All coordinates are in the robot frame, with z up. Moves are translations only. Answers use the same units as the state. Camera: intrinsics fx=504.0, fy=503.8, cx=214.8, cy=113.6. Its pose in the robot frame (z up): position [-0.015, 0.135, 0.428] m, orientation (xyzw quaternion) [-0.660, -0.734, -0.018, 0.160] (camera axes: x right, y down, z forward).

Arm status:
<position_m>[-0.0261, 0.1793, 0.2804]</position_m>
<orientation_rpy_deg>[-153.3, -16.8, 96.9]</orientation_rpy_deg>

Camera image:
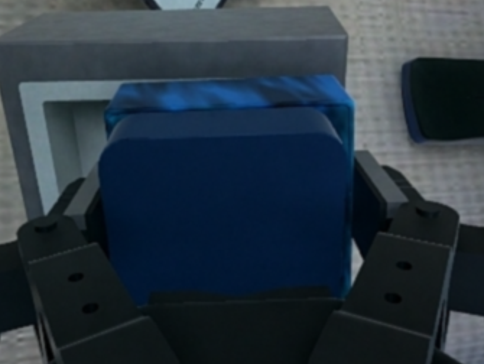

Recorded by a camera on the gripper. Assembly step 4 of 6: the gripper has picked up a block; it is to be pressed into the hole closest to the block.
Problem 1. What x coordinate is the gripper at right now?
-0.0261 m

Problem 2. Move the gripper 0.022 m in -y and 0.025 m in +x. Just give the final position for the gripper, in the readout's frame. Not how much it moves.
[-0.0011, 0.1573, 0.2804]
